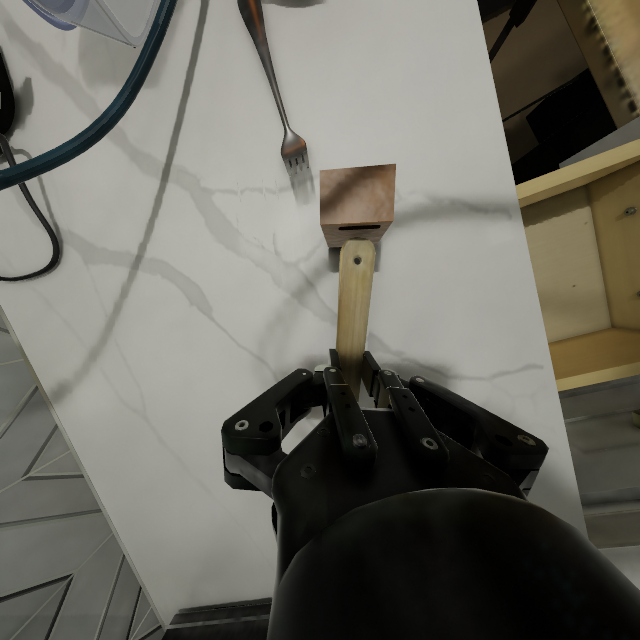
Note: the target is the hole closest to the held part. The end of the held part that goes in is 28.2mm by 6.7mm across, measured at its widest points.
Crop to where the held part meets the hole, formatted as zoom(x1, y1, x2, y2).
zoom(270, 200, 440, 370)
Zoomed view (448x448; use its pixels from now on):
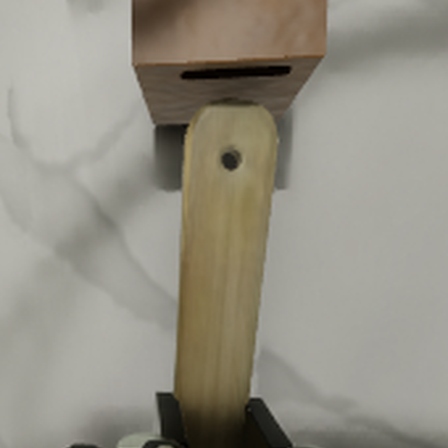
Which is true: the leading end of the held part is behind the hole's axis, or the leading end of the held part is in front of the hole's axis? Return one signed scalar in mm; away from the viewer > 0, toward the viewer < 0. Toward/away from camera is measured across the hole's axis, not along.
12.0
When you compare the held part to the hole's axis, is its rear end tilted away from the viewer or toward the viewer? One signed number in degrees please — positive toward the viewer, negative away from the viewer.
0
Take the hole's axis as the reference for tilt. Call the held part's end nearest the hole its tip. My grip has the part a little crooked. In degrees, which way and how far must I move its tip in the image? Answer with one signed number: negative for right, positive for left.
4°
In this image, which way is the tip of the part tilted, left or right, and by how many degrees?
Right, 4 degrees
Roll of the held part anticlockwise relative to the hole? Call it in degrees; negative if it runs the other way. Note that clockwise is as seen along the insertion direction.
-8
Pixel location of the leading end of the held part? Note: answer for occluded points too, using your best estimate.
[234, 99]
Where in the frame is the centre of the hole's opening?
[235, 73]
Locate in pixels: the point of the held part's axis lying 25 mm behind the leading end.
[227, 185]
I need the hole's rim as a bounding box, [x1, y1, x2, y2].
[180, 65, 291, 80]
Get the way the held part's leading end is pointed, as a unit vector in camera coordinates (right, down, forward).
[0.06, -0.99, -0.16]
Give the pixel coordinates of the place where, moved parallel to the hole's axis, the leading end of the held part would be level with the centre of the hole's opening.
[234, 86]
